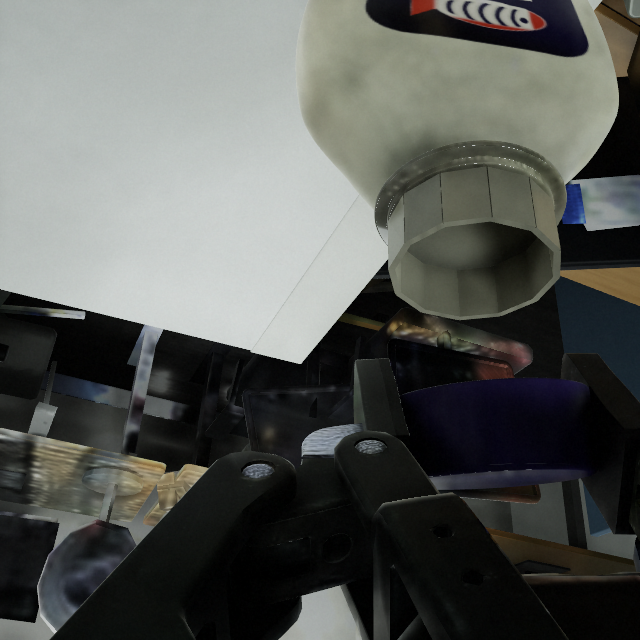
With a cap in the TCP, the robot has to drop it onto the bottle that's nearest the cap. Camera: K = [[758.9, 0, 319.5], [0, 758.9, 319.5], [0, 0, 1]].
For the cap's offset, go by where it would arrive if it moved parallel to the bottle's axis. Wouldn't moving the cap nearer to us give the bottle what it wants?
Yes

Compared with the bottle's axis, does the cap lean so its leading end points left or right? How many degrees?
Left, 1°

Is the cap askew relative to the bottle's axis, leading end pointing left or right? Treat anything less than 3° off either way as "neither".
neither

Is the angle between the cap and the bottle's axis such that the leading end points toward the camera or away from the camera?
Toward

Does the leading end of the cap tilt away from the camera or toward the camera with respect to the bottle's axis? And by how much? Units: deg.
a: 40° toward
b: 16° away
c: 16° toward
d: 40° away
c
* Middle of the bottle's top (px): (474, 273)
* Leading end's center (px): (485, 397)
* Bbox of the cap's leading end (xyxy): [386, 375, 589, 415]
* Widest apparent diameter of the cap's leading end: 203 px
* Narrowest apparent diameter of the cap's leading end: 37 px
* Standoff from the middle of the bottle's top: 21.4 mm
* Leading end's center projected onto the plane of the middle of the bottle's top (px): (477, 311)
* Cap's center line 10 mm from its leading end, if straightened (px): (488, 442)
